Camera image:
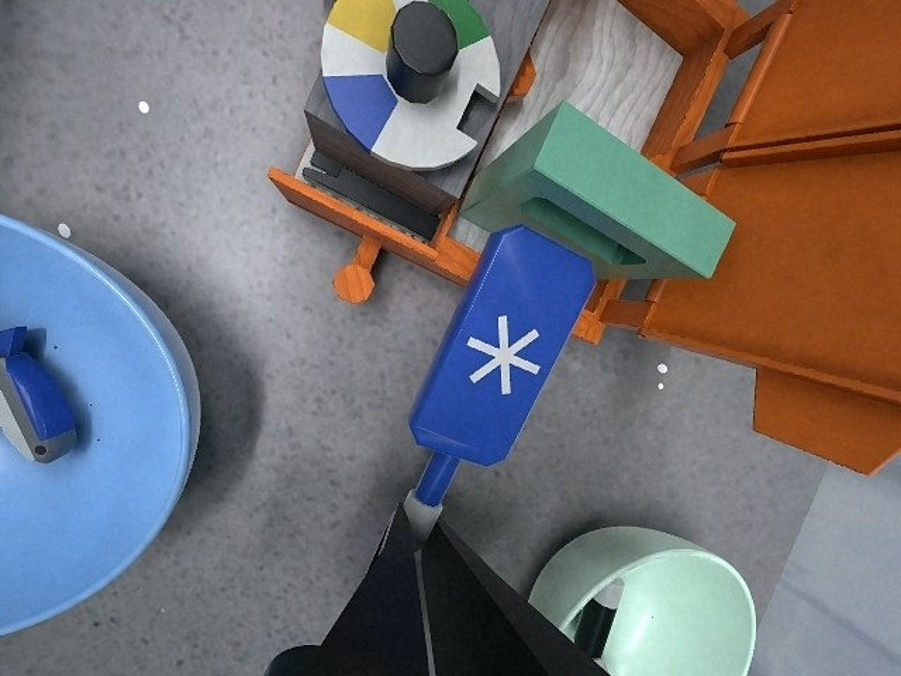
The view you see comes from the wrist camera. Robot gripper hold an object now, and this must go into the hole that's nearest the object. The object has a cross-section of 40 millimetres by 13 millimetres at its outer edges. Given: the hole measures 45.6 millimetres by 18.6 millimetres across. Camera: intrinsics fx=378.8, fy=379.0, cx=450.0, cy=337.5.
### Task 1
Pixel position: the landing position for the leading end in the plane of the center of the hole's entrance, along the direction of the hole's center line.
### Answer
[558, 227]
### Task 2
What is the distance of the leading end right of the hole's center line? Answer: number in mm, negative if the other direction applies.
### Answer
-7.9
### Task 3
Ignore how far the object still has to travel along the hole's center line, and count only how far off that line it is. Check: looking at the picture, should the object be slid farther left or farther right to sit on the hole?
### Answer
Farther right
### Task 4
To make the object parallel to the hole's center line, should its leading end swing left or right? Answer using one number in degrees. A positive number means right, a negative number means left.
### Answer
-2
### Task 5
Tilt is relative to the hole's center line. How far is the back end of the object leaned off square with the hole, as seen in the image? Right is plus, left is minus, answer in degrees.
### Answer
-2°
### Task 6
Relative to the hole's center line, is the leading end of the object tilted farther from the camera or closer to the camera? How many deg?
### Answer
closer, 6 degrees
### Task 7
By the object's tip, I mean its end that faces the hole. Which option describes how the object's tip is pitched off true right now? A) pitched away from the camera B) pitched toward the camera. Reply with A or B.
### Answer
B
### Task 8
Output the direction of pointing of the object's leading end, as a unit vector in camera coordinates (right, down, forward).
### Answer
[0.42, -0.90, -0.14]
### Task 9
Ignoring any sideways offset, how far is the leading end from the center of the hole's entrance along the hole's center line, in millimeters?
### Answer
5.7 mm
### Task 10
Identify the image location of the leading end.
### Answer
[551, 242]
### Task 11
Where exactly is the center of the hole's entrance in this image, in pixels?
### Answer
[581, 234]
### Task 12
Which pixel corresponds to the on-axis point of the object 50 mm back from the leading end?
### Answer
[489, 370]
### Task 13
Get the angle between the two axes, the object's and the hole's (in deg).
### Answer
7 degrees
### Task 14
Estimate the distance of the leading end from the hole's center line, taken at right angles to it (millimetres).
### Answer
8.1 mm
